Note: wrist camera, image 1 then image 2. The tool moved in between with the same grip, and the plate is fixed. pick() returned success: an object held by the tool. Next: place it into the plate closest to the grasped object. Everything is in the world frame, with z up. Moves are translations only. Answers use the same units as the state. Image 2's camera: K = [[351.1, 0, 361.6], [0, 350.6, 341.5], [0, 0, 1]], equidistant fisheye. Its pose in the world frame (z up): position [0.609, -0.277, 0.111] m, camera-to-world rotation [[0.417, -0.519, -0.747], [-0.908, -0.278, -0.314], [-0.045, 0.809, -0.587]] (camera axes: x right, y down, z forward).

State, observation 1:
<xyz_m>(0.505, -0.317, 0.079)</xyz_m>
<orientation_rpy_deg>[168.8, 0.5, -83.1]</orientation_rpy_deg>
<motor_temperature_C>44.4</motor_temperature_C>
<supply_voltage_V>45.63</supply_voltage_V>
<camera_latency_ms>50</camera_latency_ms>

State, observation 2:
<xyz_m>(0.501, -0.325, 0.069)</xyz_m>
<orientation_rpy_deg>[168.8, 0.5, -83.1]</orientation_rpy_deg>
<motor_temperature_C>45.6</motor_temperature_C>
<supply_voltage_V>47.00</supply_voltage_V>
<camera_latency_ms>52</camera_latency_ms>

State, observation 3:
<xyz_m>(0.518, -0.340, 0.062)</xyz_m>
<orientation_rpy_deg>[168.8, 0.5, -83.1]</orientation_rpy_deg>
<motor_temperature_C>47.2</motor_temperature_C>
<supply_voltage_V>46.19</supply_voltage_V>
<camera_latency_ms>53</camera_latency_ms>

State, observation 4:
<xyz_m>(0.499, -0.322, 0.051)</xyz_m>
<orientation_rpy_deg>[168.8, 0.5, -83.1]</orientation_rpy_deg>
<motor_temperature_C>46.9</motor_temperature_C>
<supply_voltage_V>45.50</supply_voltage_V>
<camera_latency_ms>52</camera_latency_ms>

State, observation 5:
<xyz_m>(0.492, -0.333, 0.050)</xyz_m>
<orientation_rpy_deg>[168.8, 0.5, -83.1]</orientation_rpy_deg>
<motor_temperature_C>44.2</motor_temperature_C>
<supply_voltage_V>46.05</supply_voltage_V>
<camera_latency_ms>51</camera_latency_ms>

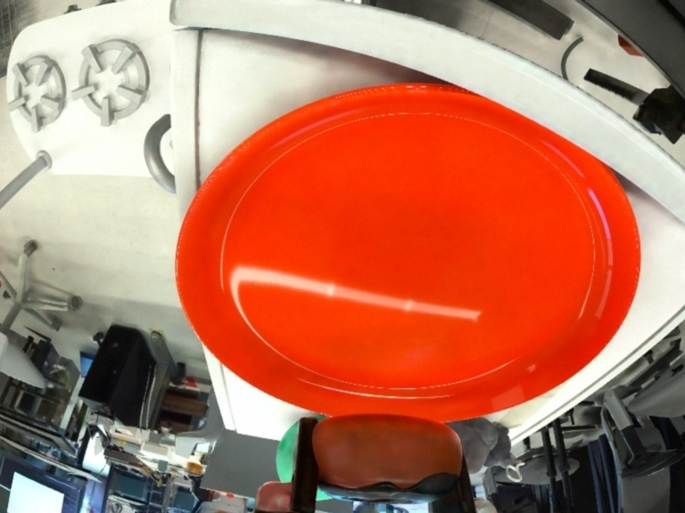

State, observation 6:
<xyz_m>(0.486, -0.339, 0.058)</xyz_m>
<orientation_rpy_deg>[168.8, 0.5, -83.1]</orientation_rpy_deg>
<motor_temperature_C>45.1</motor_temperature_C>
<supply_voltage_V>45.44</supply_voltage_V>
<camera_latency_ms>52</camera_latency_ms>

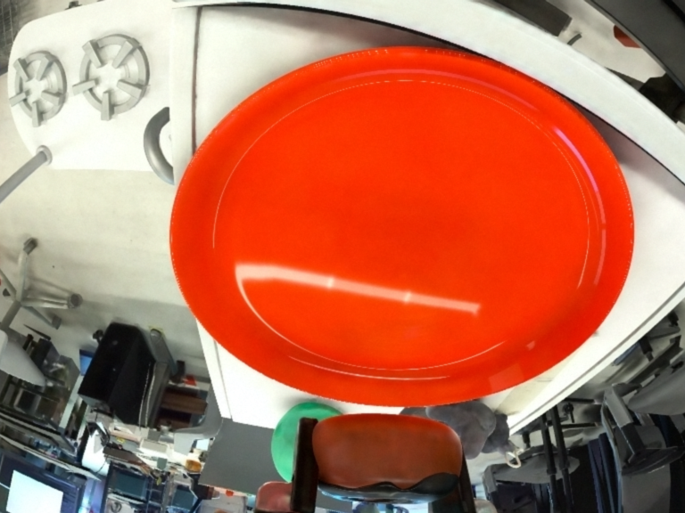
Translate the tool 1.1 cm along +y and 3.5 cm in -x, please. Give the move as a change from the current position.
(-0.035, 0.011, 0.000)
